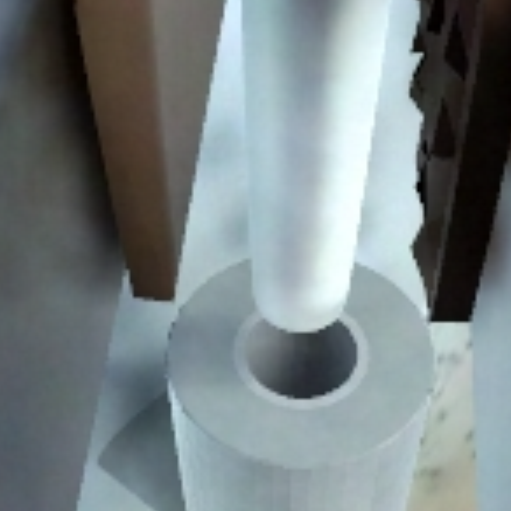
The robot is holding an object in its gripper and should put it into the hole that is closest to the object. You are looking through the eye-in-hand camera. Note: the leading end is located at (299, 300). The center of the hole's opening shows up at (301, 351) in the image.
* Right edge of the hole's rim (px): (358, 354)
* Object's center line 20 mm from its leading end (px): (305, 192)
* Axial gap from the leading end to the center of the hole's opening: 15 mm
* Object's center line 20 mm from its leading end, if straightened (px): (304, 188)
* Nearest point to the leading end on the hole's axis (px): (304, 283)
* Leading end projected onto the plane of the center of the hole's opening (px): (297, 367)
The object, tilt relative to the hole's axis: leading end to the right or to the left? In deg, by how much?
0 degrees
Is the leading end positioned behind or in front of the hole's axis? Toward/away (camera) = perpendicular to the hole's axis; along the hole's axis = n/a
In front
